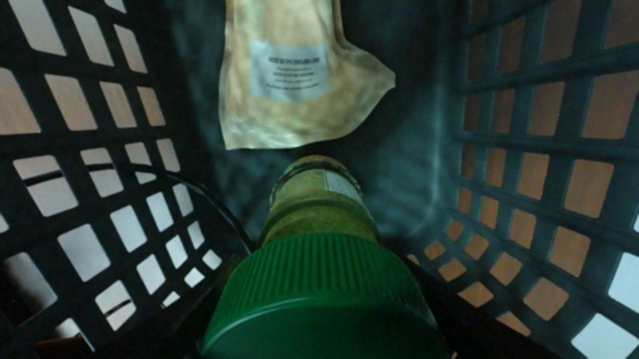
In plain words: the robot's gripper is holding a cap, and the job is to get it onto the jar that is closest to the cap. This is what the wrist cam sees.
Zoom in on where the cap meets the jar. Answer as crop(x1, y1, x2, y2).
crop(170, 79, 450, 359)
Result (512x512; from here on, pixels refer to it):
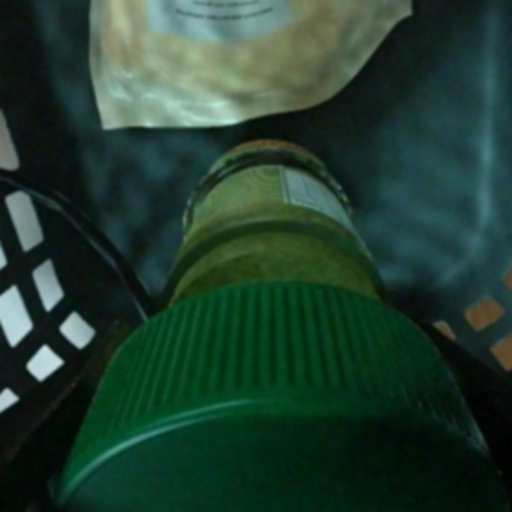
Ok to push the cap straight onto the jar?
No. Swing the cap's tail end 6° toward the viewer, pivoting on its leading end. Shift the cap 4.5 mm away from the viewer. Then slide it straight on.
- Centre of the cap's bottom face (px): (276, 418)
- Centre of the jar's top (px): (276, 357)
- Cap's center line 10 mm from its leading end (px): (278, 477)
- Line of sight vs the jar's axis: 42°
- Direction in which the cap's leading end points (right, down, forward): [-0.02, -0.39, 0.92]
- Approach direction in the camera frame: [-0.01, -0.29, 0.96]
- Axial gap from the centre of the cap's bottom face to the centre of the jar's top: 20.7 mm
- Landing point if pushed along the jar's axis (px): (274, 343)
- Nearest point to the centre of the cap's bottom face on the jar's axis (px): (278, 436)
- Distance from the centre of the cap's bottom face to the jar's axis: 4.5 mm
